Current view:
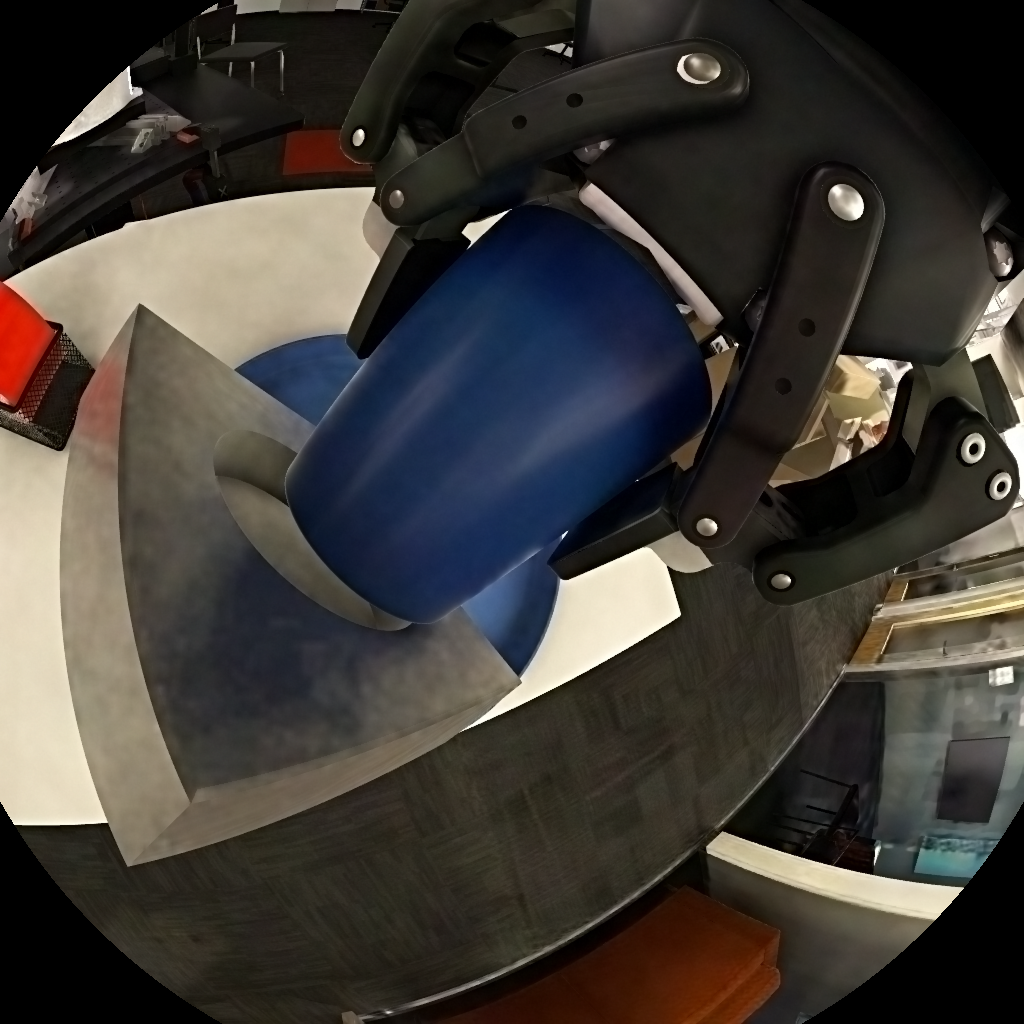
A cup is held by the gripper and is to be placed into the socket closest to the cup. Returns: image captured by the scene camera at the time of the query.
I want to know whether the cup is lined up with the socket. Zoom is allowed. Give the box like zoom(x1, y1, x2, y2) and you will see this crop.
zoom(50, 250, 650, 850)
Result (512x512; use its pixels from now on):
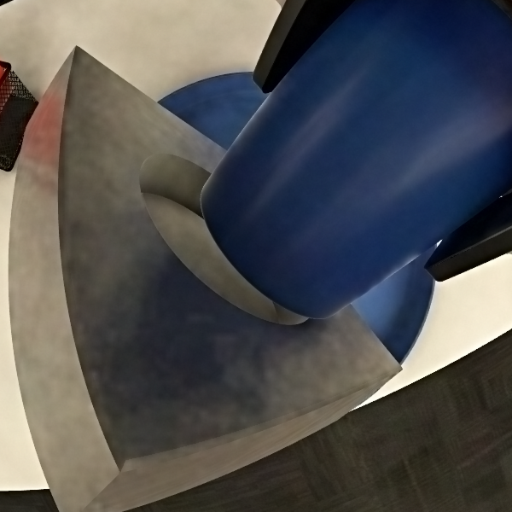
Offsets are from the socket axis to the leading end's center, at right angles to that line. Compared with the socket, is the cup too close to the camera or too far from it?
Too far
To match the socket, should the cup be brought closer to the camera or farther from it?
Closer
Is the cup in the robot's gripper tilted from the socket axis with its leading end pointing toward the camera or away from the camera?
Away
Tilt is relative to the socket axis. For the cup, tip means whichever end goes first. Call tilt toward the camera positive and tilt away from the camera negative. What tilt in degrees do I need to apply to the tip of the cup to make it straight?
+3°
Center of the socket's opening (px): [233, 232]
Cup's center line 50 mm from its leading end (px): [388, 134]
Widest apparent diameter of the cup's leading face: 182 px
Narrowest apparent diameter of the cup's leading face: 70 px
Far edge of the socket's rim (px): [257, 213]
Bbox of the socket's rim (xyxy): [139, 153, 313, 324]
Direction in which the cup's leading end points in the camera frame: [-0.73, 0.67, 0.07]
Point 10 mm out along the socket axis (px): [255, 208]
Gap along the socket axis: 2.5 mm
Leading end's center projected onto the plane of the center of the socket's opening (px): [265, 253]
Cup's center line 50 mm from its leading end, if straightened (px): [387, 135]
